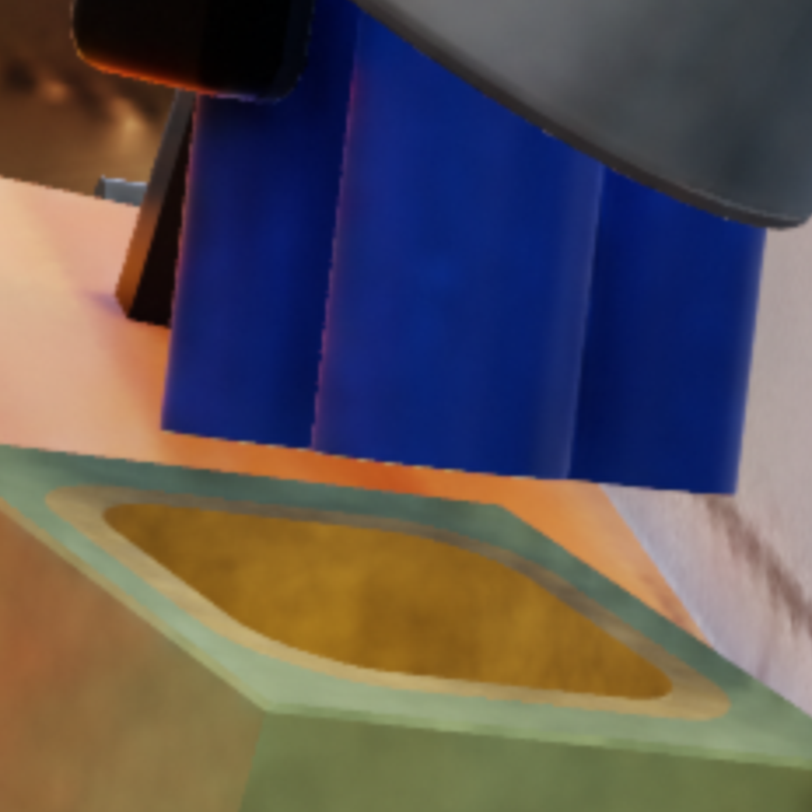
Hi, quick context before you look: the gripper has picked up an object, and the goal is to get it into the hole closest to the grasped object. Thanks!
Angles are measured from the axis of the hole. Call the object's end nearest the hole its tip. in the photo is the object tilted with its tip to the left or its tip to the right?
right
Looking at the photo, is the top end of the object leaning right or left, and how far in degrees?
Left, 9°
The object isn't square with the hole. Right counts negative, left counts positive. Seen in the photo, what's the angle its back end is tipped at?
9°
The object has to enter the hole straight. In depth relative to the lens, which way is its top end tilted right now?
Away from the lens
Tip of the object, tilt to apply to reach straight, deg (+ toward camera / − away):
-11°
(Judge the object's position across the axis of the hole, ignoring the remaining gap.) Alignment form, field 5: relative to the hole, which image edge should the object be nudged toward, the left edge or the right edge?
Left edge
